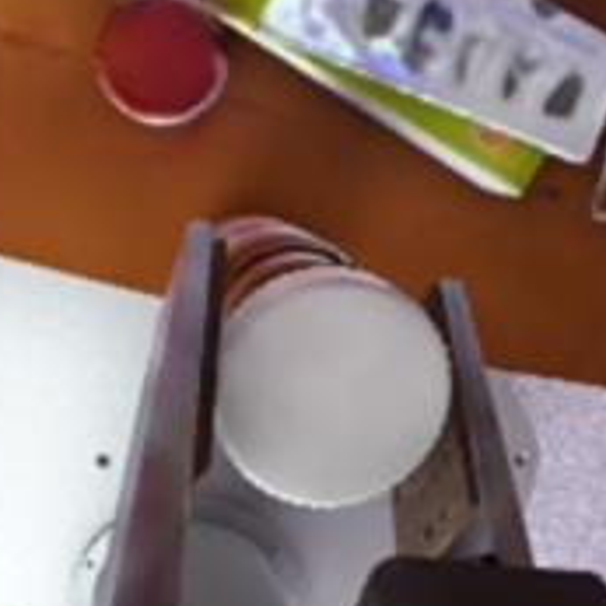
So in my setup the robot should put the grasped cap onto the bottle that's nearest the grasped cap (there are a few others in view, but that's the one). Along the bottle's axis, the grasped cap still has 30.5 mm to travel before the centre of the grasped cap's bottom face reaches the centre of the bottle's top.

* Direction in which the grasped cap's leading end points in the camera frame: [-0.17, 0.01, 0.99]
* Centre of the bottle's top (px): [304, 338]
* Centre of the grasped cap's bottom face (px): [322, 378]
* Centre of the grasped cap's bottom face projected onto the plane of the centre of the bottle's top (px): [285, 339]
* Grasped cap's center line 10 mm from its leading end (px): [336, 397]
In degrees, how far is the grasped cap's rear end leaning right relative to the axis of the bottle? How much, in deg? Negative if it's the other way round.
-1
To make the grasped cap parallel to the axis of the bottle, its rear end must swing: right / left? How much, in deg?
1 degree right
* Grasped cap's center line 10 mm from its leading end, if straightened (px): [337, 395]
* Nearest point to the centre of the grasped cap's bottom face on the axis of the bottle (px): [344, 377]
